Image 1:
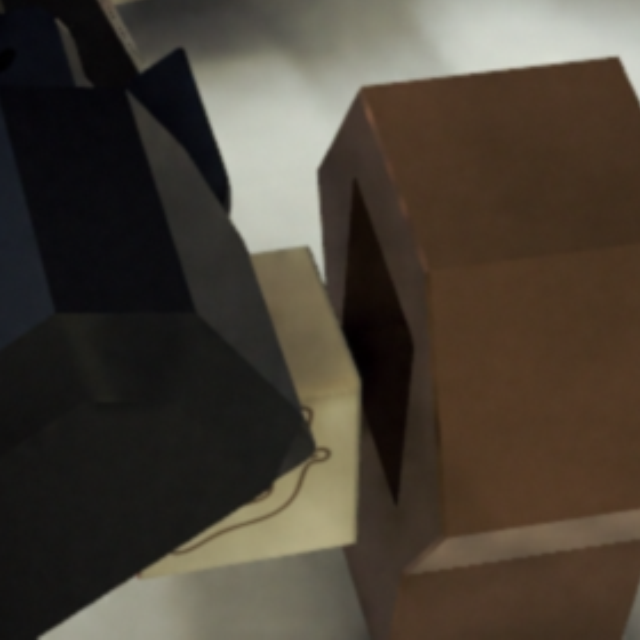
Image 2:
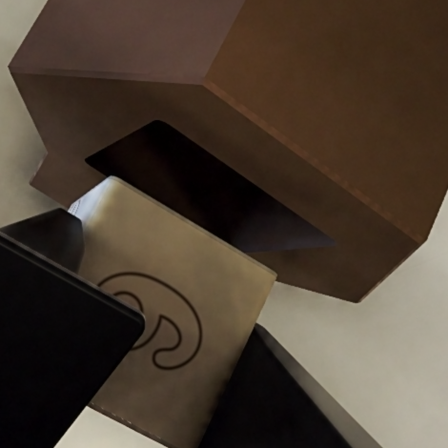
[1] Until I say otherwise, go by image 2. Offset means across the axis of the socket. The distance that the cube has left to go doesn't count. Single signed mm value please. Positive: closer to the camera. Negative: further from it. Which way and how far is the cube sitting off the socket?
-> -8.0

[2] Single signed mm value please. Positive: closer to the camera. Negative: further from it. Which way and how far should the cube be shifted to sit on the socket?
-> 8.0

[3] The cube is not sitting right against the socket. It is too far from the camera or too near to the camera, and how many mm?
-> Too far from the camera, by 8.0 mm.

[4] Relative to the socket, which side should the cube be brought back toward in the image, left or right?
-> Right

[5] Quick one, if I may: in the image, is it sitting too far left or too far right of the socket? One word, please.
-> left
